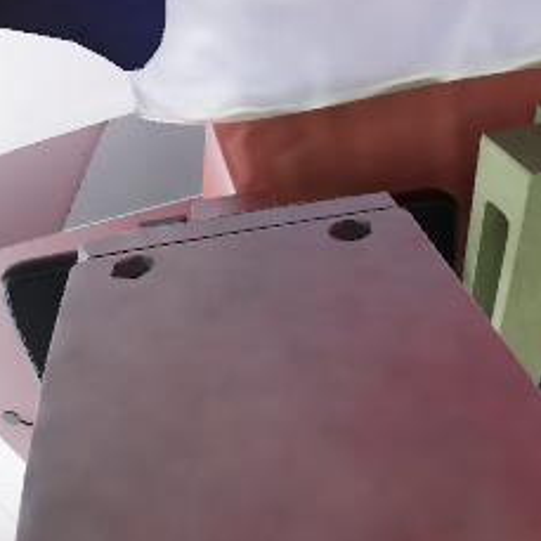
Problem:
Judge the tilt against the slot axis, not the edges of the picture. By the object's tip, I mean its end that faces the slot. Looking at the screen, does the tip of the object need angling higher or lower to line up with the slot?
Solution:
Higher

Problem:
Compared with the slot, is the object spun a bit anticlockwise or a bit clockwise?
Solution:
anticlockwise

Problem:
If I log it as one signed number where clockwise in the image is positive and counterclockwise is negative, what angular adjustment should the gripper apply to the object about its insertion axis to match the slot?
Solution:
9°

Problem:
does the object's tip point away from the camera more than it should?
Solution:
no

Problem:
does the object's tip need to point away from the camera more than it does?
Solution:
yes

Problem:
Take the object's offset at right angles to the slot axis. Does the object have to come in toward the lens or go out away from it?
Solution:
in

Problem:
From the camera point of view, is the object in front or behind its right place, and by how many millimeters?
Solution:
Behind, 7 mm

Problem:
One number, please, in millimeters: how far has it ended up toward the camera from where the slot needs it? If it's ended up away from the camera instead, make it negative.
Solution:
-7 mm

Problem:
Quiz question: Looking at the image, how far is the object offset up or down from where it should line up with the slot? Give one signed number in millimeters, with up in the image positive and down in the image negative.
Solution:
+9 mm
